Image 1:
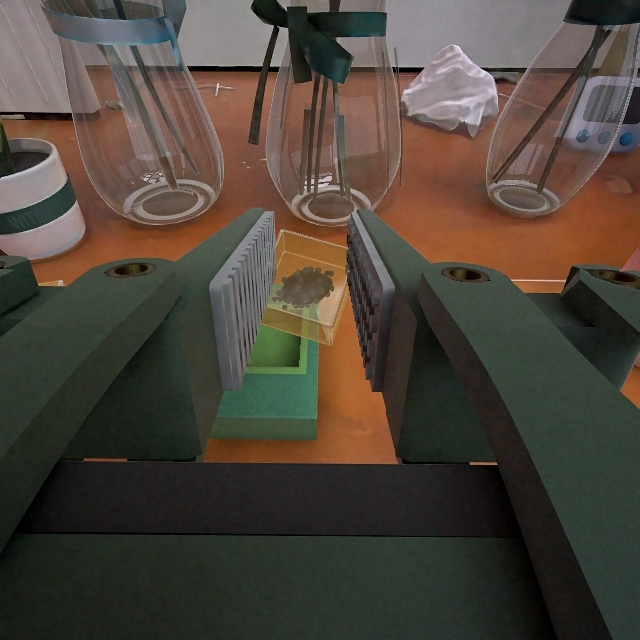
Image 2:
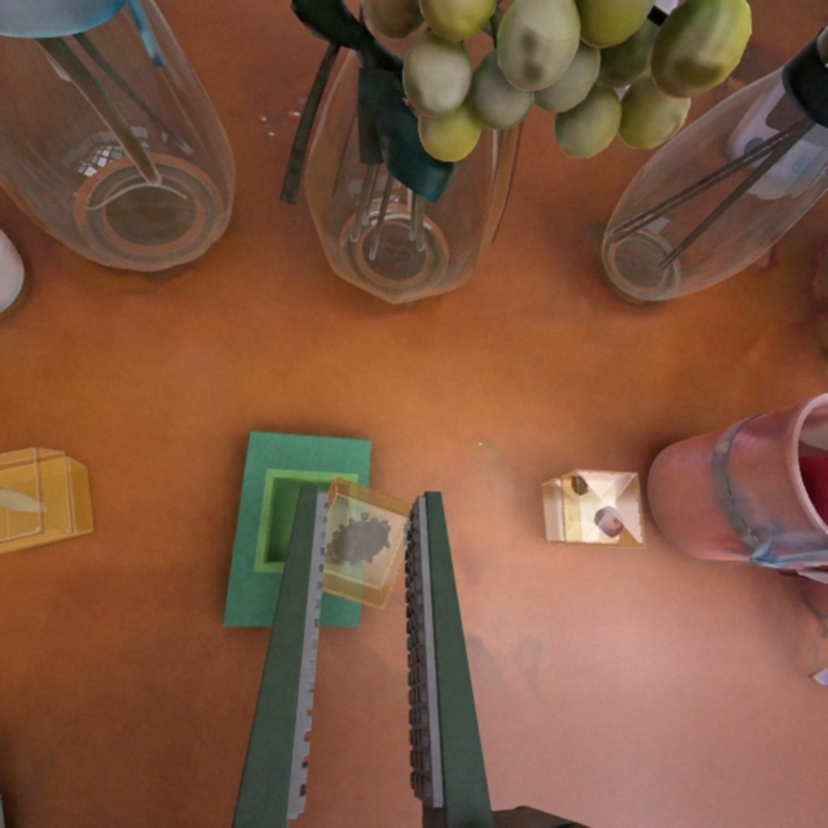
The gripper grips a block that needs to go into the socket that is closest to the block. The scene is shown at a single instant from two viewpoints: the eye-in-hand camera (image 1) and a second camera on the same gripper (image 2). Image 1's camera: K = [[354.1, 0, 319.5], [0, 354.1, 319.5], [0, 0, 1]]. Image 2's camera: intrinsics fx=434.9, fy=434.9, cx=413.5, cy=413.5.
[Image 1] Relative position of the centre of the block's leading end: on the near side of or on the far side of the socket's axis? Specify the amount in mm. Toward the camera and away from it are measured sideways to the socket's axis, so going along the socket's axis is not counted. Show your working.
Leading end at (306, 296), socket at (266, 335)
Gap along the axis ≈ 28.3 mm
Pushed straight in, it lands at (307, 344)
Its miss has a component of 12.5 px to the near side
Scale that way ≈ 1.8 px/mm
Offset = 12.5 / 1.8 = 6.9 mm
Final answer: 6.9 mm to the near side

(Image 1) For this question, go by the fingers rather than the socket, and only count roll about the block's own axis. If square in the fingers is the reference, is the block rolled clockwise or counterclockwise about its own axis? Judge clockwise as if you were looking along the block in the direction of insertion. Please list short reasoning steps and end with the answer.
Across its leading end, its midline runs from (268, 284) to (344, 307)
Square in the fingers, that would run from (266, 295) to (346, 296)
So it's rolled about 17° clockwise
Final answer: clockwise

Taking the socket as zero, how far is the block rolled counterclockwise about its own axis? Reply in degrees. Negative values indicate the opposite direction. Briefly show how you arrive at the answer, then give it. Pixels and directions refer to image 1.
Across its leading end, its midline runs from (268, 284) to (344, 307)
Matched to the socket, that would run from (266, 295) to (346, 296)
So it's rolled about 17° clockwise
Final answer: -17

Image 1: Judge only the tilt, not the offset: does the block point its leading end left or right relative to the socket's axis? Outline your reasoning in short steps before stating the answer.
Leading end at (306, 296)
10 mm back along its center line: (305, 283)
If it were straight, that would be at (305, 275)
The difference has a component of 1.3 px left
At about 2.91 px/mm, that's 1.3 / 2.91 = 0.4 mm
Its back end leans asin(0.4 / 10) = 2° that way, so its leading end points right
Final answer: right

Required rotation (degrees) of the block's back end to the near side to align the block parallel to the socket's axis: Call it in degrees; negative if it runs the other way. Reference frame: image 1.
-20

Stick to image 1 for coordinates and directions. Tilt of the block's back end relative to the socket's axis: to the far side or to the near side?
near side

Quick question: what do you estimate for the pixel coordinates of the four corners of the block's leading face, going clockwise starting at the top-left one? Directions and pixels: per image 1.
(283, 250), (356, 271), (332, 346), (252, 322)

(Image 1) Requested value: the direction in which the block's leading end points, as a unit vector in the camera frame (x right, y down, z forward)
[-0.01, 0.38, 0.92]

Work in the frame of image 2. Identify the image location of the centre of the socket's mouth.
(308, 520)

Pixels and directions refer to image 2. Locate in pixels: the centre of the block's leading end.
(358, 533)

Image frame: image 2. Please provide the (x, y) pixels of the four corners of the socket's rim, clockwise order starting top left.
(273, 477), (350, 481), (343, 565), (263, 563)

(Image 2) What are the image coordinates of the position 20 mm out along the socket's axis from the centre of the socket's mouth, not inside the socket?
(305, 518)

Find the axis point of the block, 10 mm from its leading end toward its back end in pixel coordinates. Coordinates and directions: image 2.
(359, 545)

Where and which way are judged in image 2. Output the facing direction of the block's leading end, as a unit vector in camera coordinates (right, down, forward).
[-0.16, -0.08, 0.98]

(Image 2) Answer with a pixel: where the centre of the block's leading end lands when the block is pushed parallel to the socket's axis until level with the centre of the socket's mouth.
(354, 533)

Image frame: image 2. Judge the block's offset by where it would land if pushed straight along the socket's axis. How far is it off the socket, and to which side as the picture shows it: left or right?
18.0 mm to the right

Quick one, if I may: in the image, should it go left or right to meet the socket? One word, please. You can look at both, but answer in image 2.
left
